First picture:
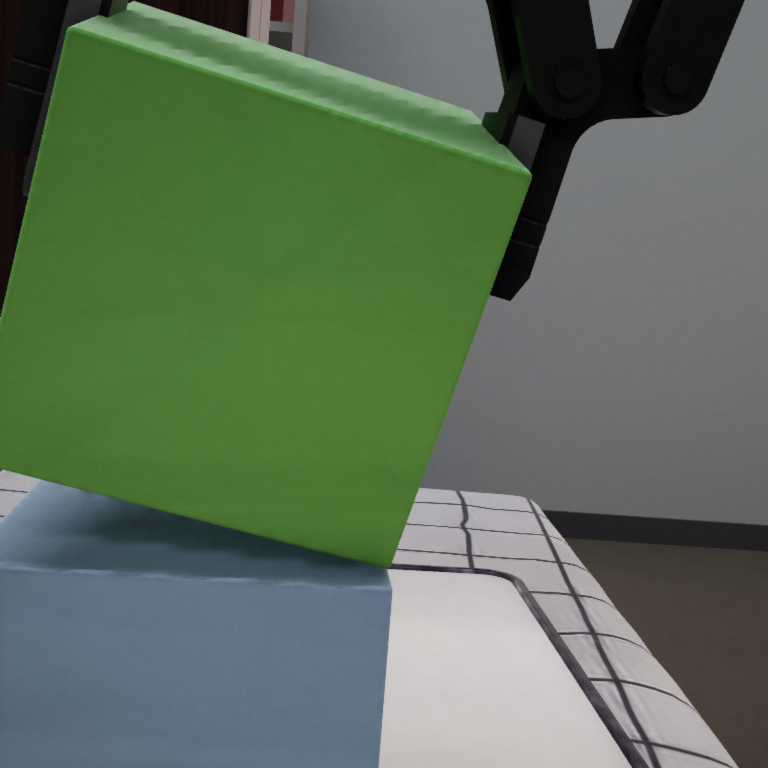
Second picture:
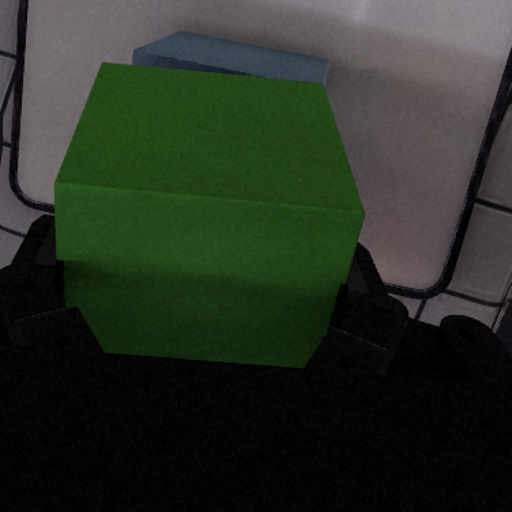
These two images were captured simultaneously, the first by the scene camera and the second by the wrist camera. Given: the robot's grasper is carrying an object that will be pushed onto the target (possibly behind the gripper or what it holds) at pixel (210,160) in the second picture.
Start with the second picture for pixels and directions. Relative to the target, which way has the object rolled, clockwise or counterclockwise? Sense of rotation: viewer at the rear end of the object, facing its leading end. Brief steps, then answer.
Across its leading end, its midline runs from (100, 154) to (304, 172)
Matched to the target, that would run from (100, 150) to (303, 176)
So it's rolled about 3° counterclockwise
Final answer: Counterclockwise
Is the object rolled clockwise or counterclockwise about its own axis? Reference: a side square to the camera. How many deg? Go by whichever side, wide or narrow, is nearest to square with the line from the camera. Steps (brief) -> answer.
Across its leading end, its midline runs from (100, 154) to (304, 172)
Square to the camera, that would run from (100, 159) to (305, 167)
So it's rolled about 3° clockwise
Final answer: Clockwise, 3°
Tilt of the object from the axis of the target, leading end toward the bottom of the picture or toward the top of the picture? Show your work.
Leading end at (203, 163)
50 mm back along its center line: (199, 257)
If it were straight, that would be at (165, 216)
The difference has a component of 41.1 px toward the bottom of the picture
At about 3.29 px/mm, that's 41.1 / 3.29 = 12.5 mm
Its rear end leans asin(12.5 / 50) = 14° that way, so its leading end points toward the top of the picture
Final answer: Up
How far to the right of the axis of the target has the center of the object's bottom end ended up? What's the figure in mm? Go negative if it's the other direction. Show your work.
Leading end at (203, 163), target at (210, 160)
Gap along the axis ≈ 15.0 mm
Pushed straight on, it lands at (211, 151)
Its miss has a component of 1.4 px right
Scale that way ≈ 2.64 px/mm
Offset = 1.4 / 2.64 = 0.5 mm
Final answer: 0.5
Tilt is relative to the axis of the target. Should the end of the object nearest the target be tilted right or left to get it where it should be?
right
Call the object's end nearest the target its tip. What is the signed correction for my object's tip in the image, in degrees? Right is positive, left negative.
10°
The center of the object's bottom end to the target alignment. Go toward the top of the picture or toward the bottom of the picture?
Down
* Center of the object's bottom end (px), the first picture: (200, 437)
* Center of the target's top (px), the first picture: (194, 518)
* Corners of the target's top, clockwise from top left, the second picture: (132, 47), (326, 87), (284, 267), (109, 224)
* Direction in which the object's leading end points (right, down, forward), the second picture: [0.02, -0.52, 0.85]
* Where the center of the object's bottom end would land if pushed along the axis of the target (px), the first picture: (196, 514)
